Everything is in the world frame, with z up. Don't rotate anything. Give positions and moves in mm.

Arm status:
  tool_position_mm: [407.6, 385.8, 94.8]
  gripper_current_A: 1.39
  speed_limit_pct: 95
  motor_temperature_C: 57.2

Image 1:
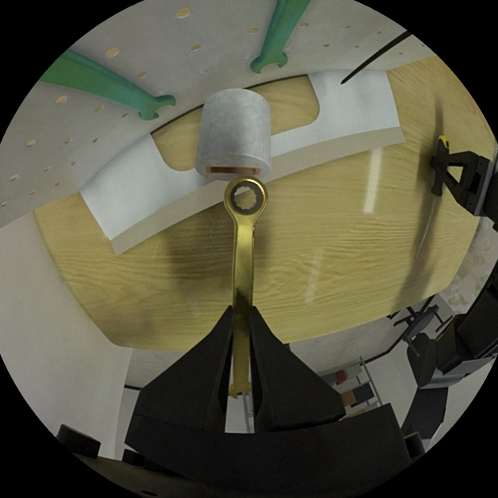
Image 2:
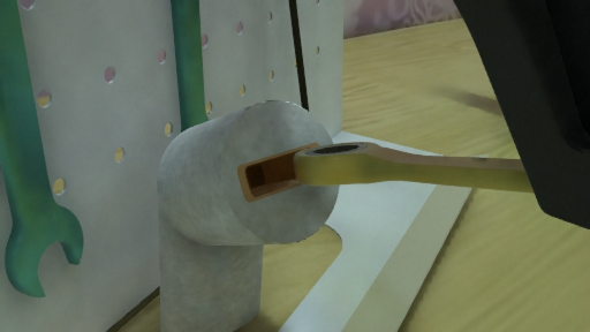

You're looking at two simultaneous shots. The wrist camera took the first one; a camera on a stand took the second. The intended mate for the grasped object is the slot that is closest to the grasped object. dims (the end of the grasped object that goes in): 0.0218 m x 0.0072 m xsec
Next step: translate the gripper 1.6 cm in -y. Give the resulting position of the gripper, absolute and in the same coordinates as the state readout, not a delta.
[407.6, 369.8, 94.8]
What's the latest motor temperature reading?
57.2 C
